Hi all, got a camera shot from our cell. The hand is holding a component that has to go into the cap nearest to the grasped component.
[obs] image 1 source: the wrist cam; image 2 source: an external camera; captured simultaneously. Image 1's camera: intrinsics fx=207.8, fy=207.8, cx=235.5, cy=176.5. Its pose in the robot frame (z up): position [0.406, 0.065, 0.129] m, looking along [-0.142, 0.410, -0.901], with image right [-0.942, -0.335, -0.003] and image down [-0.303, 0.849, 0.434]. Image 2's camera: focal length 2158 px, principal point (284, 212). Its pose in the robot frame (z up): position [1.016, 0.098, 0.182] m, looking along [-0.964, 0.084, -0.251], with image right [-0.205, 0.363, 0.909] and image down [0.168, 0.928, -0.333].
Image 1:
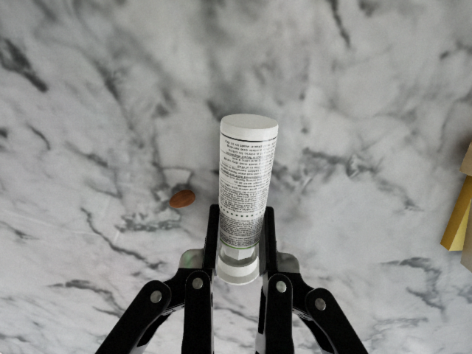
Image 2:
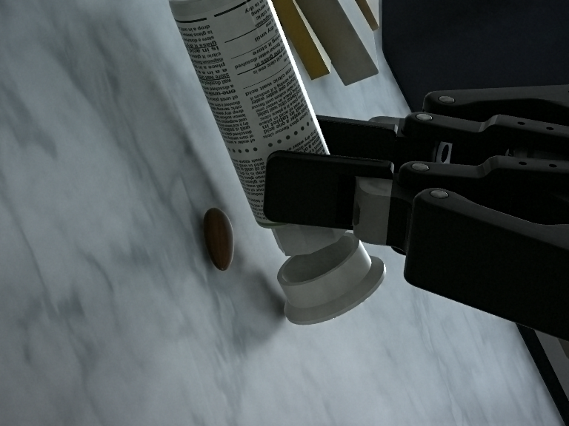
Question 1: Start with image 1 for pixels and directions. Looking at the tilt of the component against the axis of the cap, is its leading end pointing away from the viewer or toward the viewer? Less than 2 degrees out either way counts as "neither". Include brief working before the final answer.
If it were straight, the component would be seen about 48° from end-on
It's seen about 42° from end-on
Its tail end leans 48 - 42 = 6° toward the viewer, so its leading end points away from the viewer
Final answer: Away

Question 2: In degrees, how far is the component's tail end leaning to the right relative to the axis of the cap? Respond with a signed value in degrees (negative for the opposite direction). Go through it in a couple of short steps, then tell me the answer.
Leading end at (238, 246)
50 mm back along its center line: (243, 185)
If it were straight, that would be at (241, 181)
The difference has a component of 3.0 px to the right
At about 1.68 px/mm, that's 3.0 / 1.68 = 1.8 mm
Its tail end leans asin(1.8 / 50) = 2° that way, so its leading end points to the left
Final answer: +2

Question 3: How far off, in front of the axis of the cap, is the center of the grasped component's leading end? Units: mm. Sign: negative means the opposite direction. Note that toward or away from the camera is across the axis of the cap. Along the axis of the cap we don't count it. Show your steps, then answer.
Image 1: leading end at (238, 246), cap at (237, 251)
Image 2: leading end at (314, 237), cap at (317, 258)
Let g be the gap along the axis, d the offset away from image 1's camera, and s the offset to the right in image 1
s ≈ 0.2 mm
In image 1 it looks 3.7 mm out along the axis: 0.73 g + 0.69 d = 3.7
In image 2 it looks 2.2 mm across the axis (right is positive): -0.95 d + 0.32 s = 2.2
Solving: g = 7.2 mm, d = -2.2 mm
Final answer: +2.2

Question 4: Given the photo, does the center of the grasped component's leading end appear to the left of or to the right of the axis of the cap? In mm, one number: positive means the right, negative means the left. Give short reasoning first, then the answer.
Leading end at (238, 246), cap at (237, 251)
Gap along the axis ≈ 7.2 mm
Pushed straight in, it lands at (238, 253)
Its miss has a component of 0.3 px to the right
Scale that way ≈ 1.39 px/mm
Offset = 0.3 / 1.39 = 0.2 mm
Final answer: +0.2
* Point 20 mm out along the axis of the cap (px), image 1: (238, 229)
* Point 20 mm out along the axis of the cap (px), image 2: (289, 206)
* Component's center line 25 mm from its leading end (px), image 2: (286, 167)
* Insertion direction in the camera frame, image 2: [0.44, 0.82, 0.37]
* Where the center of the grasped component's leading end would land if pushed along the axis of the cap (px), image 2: (324, 256)

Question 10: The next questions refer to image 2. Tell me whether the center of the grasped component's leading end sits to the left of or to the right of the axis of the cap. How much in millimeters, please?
2.2 mm right

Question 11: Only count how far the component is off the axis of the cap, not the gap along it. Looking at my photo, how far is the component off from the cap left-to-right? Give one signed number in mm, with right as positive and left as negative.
+2.2 mm
